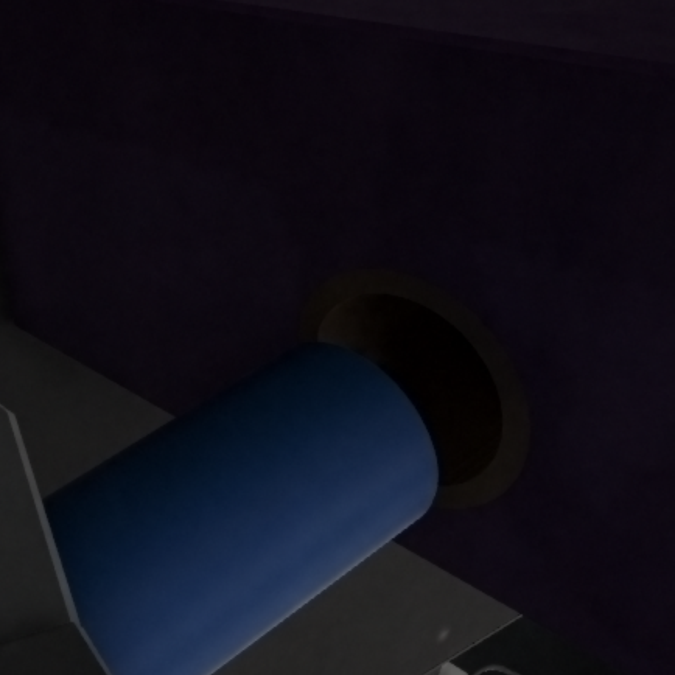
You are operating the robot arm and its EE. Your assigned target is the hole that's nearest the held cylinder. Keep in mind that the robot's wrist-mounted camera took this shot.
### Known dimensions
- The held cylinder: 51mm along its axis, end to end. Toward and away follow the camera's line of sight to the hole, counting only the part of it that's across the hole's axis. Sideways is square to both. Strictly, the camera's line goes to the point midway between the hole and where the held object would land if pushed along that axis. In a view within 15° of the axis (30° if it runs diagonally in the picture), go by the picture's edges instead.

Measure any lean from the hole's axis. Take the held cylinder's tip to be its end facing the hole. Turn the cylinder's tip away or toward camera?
away
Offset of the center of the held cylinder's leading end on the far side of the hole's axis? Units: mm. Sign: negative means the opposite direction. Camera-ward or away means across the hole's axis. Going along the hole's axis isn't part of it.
-2.6
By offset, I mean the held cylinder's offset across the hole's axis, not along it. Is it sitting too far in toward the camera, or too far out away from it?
Too far in toward the camera
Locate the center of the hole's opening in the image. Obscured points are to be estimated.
(400, 391)
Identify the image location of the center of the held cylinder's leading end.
(356, 427)
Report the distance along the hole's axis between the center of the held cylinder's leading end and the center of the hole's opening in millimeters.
8.1 mm
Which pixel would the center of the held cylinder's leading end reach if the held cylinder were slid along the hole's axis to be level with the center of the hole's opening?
(424, 380)
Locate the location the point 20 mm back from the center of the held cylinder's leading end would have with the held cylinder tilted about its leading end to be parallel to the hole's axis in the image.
(155, 568)
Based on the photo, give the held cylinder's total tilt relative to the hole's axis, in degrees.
5.0 deg
